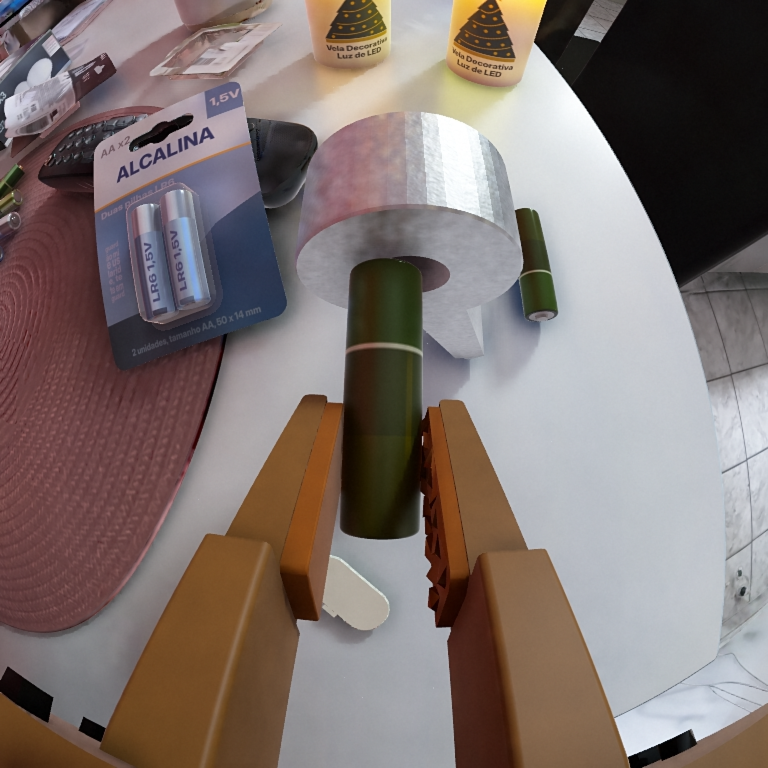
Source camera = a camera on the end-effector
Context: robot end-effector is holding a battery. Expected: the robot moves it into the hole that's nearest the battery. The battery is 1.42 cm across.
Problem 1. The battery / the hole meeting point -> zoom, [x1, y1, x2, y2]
[180, 110, 620, 550]
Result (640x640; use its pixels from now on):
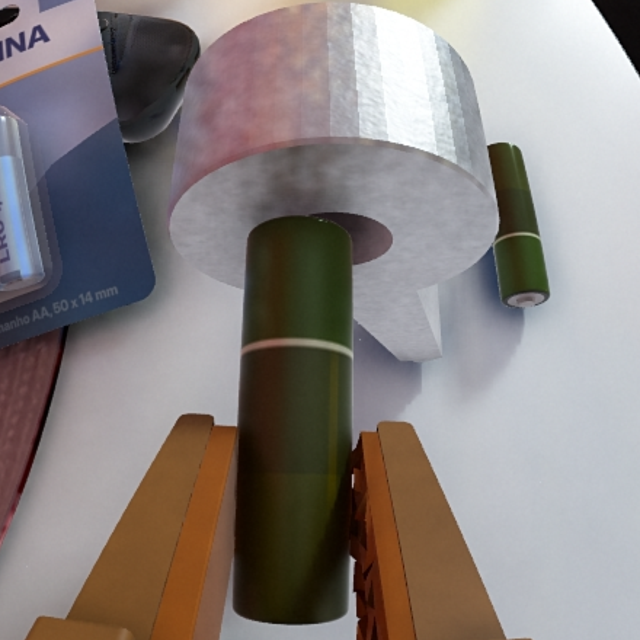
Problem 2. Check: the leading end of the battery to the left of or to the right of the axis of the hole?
Left
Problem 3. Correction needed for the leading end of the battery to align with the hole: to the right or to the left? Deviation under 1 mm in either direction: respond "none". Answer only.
Right
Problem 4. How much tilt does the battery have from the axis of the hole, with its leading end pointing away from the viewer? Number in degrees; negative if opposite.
-1
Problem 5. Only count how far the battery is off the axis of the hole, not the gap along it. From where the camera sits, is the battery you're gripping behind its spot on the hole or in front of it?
In front
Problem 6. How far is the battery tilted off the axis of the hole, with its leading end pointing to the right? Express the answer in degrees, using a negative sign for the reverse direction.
+1
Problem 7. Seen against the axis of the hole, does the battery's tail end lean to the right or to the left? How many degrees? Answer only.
1° left
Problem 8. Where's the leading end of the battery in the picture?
(299, 229)
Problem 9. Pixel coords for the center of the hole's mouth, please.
(333, 242)
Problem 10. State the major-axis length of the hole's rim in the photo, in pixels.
119
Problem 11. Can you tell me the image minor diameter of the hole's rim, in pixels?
55
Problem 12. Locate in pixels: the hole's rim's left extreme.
(273, 242)
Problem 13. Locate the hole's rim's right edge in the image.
(392, 243)
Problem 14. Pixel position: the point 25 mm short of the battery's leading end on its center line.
(295, 411)
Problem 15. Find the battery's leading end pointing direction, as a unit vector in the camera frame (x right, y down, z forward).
[0.02, -0.98, 0.18]
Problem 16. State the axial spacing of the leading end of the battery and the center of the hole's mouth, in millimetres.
0.8
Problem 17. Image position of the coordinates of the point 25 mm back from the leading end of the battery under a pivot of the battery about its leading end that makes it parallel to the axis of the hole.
(298, 410)
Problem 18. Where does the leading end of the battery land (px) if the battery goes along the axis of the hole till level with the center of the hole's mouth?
(299, 223)
